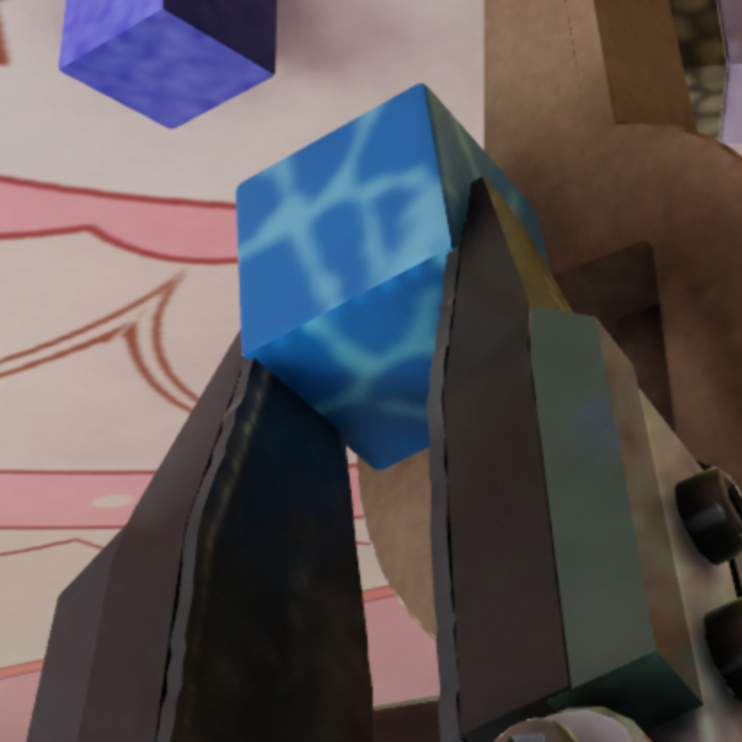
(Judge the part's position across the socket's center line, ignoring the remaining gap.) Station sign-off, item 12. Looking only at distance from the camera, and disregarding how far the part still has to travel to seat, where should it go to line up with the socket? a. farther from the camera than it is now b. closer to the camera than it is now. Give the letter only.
b
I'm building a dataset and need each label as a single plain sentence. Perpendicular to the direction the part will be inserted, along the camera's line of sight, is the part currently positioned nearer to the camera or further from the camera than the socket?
It is positioned further from the camera.
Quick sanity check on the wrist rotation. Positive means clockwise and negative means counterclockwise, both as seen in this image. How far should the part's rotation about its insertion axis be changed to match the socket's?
13°
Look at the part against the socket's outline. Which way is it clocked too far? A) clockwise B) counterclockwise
B
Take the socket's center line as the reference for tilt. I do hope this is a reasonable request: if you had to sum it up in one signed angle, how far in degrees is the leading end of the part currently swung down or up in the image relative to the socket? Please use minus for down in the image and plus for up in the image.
-13°
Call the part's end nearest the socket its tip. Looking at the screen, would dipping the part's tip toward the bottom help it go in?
No
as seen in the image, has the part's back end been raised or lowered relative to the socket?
it's been raised.
